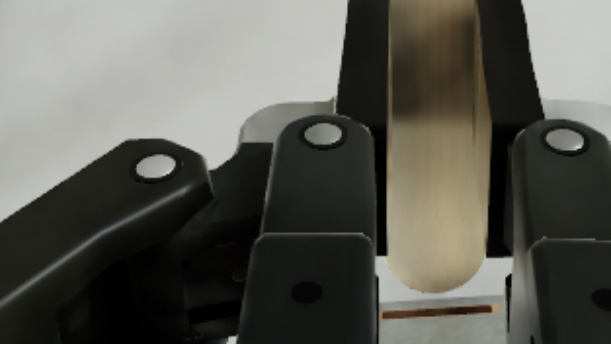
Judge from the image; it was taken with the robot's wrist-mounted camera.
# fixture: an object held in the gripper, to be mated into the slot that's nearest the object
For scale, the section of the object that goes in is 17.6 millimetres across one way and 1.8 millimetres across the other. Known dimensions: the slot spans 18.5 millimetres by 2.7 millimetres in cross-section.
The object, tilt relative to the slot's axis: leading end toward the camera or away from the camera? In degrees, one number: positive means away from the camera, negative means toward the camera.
1

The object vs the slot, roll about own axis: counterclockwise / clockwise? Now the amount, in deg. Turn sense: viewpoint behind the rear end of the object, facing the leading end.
1° counterclockwise

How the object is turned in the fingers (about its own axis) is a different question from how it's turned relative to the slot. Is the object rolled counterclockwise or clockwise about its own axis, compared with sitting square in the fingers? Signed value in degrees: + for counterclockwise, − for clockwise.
2

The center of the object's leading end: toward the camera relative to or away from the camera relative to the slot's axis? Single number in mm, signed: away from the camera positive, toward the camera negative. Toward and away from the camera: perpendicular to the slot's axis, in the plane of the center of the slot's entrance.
5.2

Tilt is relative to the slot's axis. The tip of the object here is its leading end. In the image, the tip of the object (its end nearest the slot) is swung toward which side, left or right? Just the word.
left

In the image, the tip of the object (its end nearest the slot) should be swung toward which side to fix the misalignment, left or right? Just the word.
right

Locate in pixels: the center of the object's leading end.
(433, 291)

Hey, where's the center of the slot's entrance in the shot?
(436, 312)

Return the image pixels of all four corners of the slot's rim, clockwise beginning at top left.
(381, 311), (491, 304), (492, 312), (381, 319)

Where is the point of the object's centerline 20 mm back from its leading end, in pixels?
(433, 183)

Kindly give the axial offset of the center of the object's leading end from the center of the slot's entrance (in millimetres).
1.1

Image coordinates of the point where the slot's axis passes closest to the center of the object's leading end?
(436, 306)

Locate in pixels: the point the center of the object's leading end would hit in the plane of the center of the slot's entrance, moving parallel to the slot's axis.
(434, 297)
